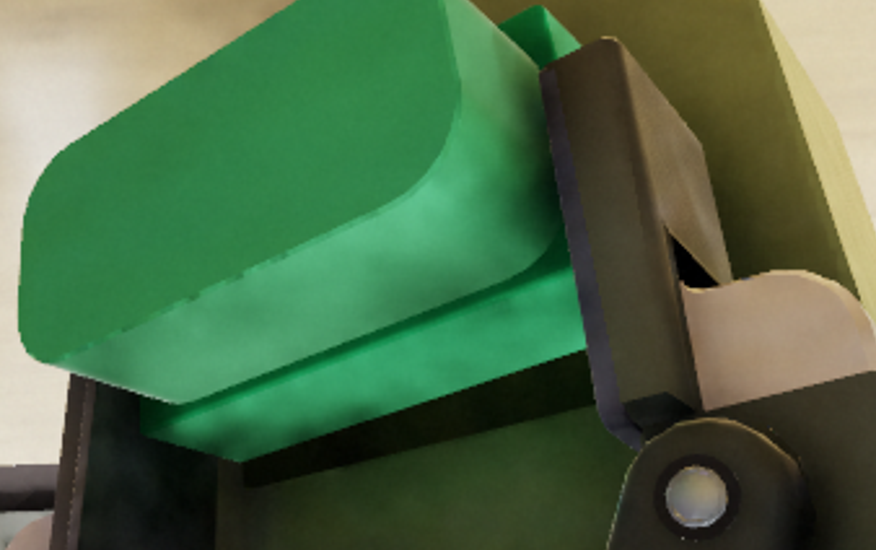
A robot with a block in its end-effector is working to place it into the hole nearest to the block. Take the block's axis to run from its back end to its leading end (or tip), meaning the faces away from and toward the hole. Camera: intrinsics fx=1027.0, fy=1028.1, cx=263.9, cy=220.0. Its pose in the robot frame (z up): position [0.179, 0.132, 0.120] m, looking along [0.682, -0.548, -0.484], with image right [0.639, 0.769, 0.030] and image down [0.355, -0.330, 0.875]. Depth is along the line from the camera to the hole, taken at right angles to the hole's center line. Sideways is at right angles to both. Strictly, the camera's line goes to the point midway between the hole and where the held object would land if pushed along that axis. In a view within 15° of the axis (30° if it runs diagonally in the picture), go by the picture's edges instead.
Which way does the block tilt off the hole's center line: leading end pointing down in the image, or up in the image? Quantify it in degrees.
1° up
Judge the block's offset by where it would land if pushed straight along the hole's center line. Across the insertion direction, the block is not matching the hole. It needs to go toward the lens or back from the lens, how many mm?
Toward the lens, 1.6 mm.
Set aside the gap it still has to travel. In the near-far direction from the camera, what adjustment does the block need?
Move it nearer the camera.
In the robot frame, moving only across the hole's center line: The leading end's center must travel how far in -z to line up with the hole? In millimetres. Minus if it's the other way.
-3.1
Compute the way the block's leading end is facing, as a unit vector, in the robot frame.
[1.00, 0.02, -0.01]
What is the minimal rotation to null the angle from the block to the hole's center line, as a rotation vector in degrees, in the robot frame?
[0, -1, -1]
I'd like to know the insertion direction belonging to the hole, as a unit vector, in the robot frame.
[1.00, 0.00, 0.00]
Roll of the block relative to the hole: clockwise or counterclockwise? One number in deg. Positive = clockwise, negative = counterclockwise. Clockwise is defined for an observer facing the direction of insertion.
-2
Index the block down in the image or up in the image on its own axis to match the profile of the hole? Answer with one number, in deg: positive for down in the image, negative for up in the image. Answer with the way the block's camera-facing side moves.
2
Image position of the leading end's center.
[412, 283]
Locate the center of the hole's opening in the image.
[429, 318]
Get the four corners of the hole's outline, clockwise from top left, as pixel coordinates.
[238, 278], [644, 117], [710, 376], [242, 490]
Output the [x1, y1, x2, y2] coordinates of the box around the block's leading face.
[225, 76, 686, 464]
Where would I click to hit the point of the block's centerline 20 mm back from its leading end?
[315, 231]
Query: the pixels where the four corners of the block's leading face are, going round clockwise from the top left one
[225, 262], [615, 76], [686, 315], [236, 464]
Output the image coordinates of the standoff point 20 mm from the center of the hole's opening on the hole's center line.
[338, 268]
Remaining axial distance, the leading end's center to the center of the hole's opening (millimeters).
4.4 mm
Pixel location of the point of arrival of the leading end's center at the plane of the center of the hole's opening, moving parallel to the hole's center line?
[430, 294]
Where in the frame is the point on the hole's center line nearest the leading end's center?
[410, 307]
